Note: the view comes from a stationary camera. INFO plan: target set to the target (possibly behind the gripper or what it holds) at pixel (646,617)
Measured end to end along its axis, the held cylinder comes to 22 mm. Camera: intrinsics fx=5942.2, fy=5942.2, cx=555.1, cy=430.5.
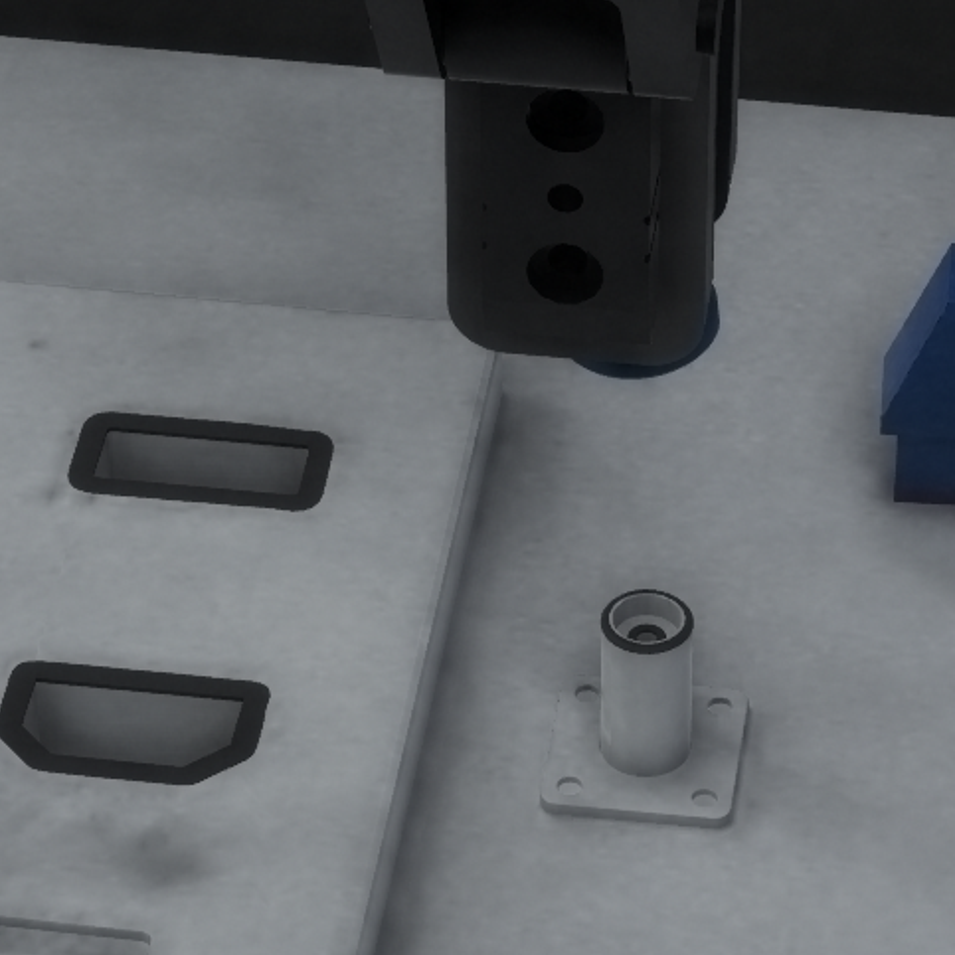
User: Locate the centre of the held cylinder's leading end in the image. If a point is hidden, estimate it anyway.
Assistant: [639, 331]

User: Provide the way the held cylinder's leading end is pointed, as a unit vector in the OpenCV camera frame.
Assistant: [0.12, 0.77, 0.62]

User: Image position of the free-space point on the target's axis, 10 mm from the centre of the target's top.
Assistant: [648, 532]

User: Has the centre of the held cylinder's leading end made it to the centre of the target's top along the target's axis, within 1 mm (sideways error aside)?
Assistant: No

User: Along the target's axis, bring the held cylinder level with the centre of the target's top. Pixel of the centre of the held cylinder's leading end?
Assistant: [634, 555]

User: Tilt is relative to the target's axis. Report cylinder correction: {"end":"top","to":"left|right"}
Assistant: {"end":"top","to":"right"}

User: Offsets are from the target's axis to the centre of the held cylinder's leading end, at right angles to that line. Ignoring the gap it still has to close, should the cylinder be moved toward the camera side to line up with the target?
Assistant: Yes

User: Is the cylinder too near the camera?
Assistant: No

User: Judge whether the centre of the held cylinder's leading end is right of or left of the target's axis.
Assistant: Left
